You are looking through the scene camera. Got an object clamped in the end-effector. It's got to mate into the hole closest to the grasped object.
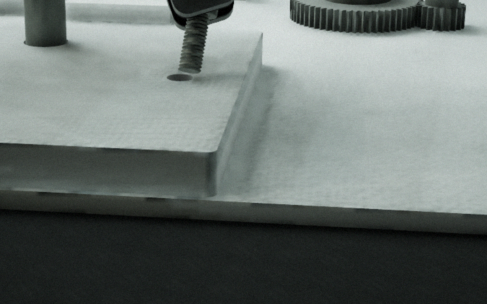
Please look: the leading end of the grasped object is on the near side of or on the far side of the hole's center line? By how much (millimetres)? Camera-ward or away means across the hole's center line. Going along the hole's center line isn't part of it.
1.3 mm to the near side
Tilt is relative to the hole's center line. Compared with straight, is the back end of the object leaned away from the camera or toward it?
Away from the camera
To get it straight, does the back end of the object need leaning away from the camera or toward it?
Toward the camera
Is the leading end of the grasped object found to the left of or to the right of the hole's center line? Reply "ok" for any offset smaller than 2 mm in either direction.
Right
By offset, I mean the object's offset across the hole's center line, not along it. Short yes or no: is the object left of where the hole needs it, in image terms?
No
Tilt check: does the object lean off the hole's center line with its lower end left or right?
Left
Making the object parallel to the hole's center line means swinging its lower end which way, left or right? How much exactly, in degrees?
10 deg right
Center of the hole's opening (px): [180, 77]
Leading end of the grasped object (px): [189, 70]
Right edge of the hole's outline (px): [193, 77]
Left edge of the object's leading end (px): [177, 69]
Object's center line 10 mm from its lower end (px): [194, 42]
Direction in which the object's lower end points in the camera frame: [-0.16, 0.98, -0.13]
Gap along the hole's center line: 2.6 mm
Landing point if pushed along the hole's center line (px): [189, 78]
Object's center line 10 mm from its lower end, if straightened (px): [189, 42]
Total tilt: 28 deg
